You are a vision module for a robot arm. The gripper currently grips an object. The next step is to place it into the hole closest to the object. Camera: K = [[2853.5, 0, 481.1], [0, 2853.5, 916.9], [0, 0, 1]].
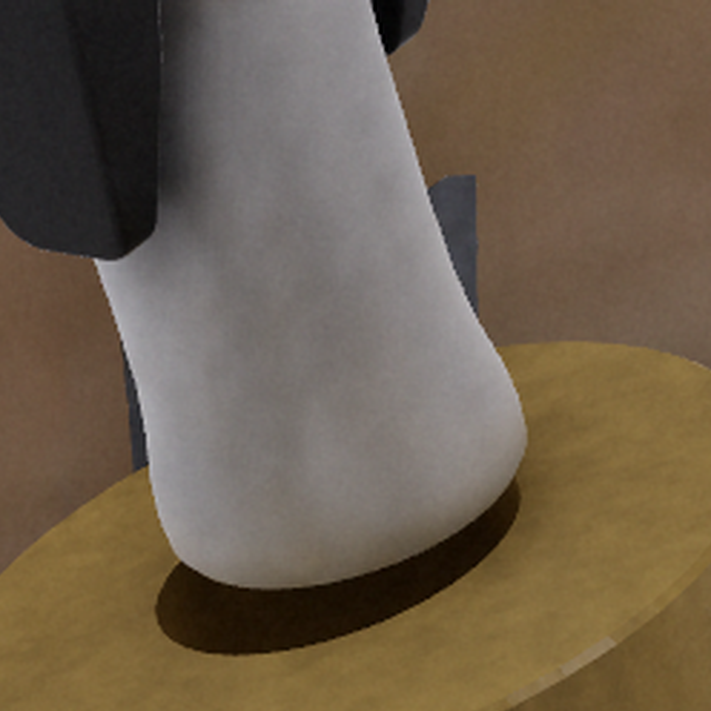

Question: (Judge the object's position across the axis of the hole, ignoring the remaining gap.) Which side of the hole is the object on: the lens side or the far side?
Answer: the far side
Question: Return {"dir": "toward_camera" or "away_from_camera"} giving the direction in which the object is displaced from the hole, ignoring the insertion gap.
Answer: {"dir": "away_from_camera"}
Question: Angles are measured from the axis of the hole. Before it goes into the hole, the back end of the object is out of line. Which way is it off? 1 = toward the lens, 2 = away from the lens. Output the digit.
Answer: 1
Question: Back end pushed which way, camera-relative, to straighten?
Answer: Away from the camera.
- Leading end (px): (351, 495)
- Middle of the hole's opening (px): (336, 549)
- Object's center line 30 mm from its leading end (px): (236, 150)
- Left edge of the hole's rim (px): (156, 618)
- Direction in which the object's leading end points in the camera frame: [0.26, 0.78, 0.57]
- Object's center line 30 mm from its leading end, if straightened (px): (221, 149)
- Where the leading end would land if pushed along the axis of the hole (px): (361, 520)
